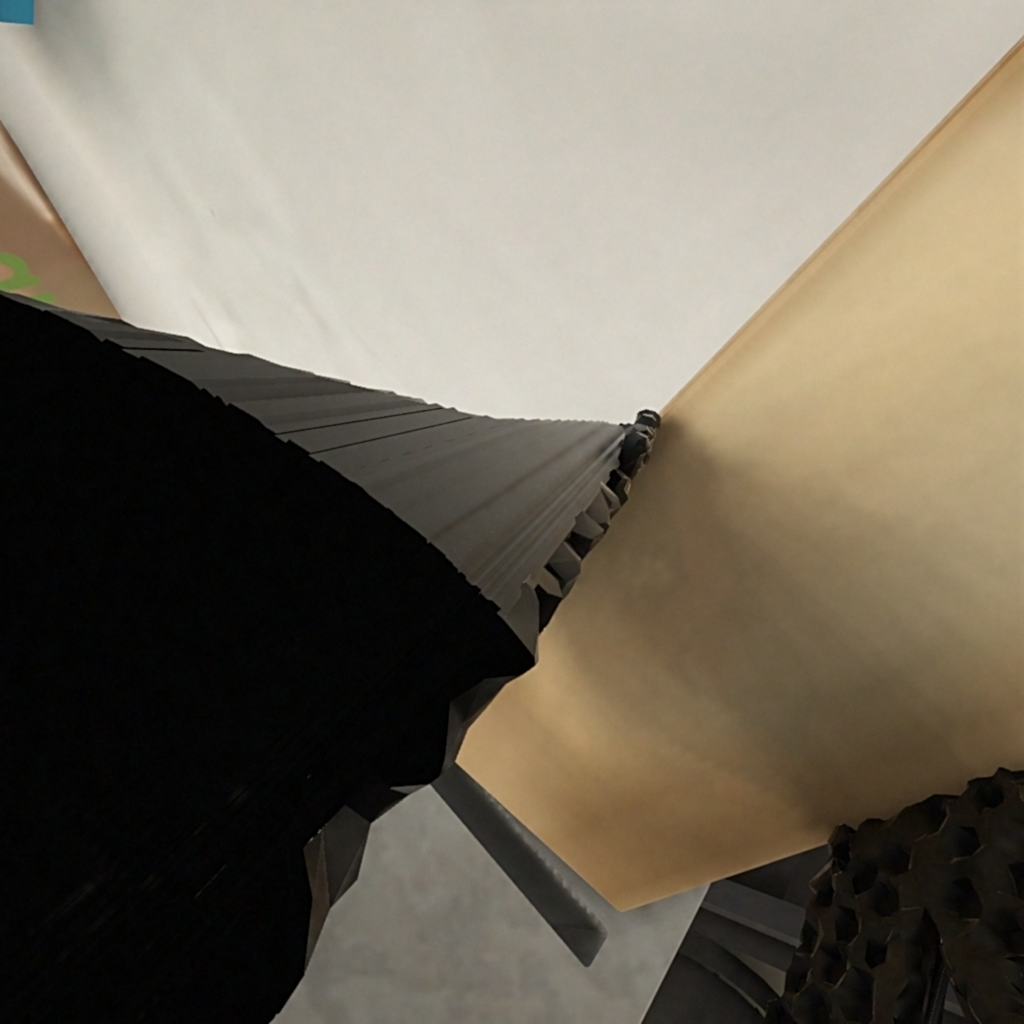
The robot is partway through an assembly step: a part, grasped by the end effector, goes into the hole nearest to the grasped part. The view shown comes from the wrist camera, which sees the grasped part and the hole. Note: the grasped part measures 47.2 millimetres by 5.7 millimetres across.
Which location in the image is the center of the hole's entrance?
(498, 832)
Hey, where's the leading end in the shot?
(509, 791)
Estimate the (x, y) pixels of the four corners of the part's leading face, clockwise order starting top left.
(404, 674), (630, 880), (620, 915), (383, 699)
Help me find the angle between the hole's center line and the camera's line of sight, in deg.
24
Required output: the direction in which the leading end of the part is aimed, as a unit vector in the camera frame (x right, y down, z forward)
[-0.53, 0.60, 0.61]
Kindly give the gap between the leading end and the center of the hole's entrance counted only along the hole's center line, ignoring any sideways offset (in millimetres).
9
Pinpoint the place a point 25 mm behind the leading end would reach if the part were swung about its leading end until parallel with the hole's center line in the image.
(595, 771)
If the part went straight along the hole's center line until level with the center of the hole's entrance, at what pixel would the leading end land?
(485, 797)
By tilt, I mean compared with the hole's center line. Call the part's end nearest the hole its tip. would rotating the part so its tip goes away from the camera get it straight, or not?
yes
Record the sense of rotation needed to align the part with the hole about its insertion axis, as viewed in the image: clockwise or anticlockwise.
clockwise
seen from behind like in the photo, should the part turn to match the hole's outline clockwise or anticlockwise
clockwise
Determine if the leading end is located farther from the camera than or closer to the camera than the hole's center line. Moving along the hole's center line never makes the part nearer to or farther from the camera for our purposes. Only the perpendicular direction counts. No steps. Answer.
closer
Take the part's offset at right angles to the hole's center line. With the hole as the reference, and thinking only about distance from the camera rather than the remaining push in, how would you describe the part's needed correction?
Further from the camera
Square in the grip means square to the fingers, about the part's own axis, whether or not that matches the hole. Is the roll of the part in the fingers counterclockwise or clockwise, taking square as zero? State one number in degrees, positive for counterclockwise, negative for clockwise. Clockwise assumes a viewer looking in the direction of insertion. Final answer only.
+1
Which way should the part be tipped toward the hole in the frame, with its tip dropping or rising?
rising
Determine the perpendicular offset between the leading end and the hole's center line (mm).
6
